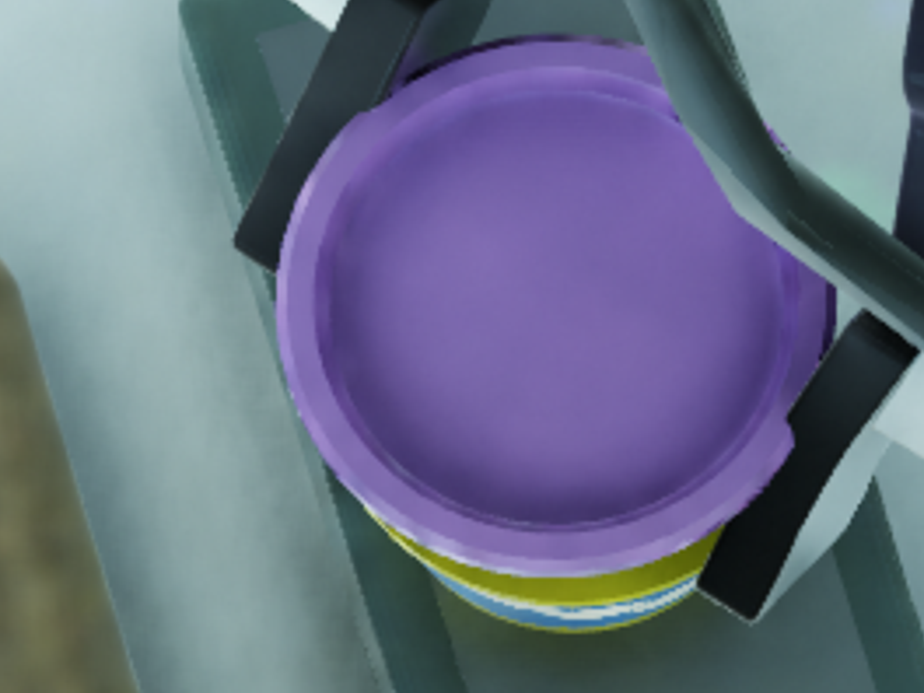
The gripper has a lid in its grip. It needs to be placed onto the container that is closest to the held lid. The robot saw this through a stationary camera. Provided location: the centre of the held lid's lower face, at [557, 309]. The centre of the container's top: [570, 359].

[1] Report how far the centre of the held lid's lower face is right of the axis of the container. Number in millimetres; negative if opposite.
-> -1.3

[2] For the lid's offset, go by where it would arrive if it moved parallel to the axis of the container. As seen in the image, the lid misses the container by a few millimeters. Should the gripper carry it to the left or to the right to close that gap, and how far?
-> To the right, 1.3 mm
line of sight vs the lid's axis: 11°
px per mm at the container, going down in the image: 10.2
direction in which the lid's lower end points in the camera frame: [-0.02, 0.20, 0.98]

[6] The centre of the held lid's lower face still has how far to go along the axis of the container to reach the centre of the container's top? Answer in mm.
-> Hard to tell when looking along the axis: about 0 to 57 mm. A look from the side would settle it.
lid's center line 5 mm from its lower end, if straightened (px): [557, 297]
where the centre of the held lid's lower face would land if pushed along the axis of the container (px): [557, 360]
